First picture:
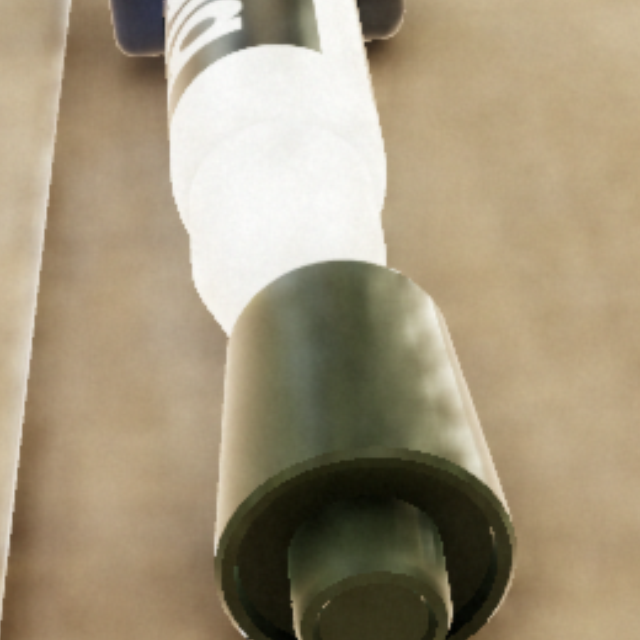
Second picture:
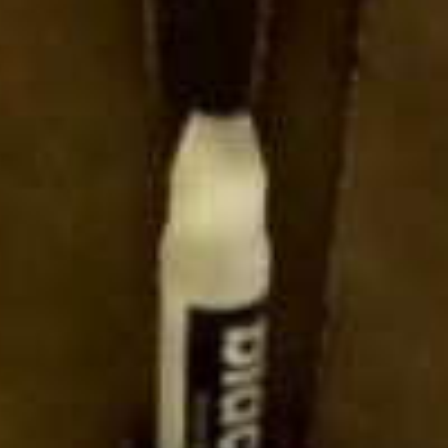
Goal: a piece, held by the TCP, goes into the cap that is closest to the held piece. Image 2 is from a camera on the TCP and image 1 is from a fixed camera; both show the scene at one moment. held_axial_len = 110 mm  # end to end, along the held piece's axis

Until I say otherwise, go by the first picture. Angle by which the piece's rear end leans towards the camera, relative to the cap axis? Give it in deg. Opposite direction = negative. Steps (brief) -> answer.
Leading end at [298, 338]
50 mm back along its center line: [262, 28]
If it were straight, that would be at [265, 24]
The difference has a component of 4.0 px away from the camera
At about 10.25 px/mm, that's 4.0 / 10.25 = 0.4 mm
Its rear end leans asin(0.4 / 50) = 0° that way
=> 0
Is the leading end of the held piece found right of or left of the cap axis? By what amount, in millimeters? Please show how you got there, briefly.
Leading end at [298, 338], cap at [338, 351]
Gap along the axis ≈ 2.4 mm
Pushed straight in, it lands at [300, 358]
Its miss has a component of 38.7 px left
Scale that way ≈ 14.49 px/mm
Offset = 38.7 / 14.49 = 2.7 mm
=> left, 2.7 mm
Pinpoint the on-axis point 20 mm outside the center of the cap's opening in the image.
[318, 203]
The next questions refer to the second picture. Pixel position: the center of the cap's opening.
[203, 94]
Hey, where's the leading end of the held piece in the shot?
[221, 111]
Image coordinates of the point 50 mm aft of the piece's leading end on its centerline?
[209, 394]
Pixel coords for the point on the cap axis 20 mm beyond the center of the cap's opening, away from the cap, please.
[198, 221]
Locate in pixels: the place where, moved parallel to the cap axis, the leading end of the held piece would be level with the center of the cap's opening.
[221, 95]
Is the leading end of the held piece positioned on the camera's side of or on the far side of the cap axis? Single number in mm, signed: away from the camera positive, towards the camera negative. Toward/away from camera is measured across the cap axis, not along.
+0.3
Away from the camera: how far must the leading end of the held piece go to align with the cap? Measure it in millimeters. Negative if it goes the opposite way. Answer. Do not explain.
-0.3
